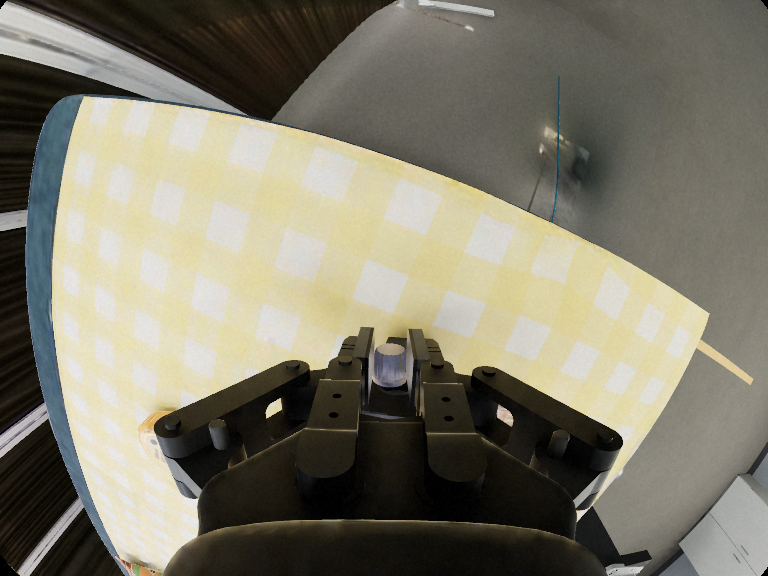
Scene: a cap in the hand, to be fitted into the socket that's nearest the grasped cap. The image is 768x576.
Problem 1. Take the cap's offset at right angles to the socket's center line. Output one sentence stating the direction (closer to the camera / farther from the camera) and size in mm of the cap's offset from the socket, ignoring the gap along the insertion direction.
The cap is 1.8 mm farther from the camera.

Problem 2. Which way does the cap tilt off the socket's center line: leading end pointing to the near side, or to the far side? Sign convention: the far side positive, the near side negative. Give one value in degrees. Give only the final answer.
-0.3
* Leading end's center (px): [389, 378]
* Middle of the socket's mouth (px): [397, 383]
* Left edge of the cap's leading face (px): [372, 377]
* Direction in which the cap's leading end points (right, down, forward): [-0.03, 0.97, 0.25]
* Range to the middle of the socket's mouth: 16.4 cm
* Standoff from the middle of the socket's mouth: 1.7 mm
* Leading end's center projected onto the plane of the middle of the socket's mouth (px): [389, 381]
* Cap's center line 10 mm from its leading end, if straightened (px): [389, 360]
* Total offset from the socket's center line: 4.3 mm
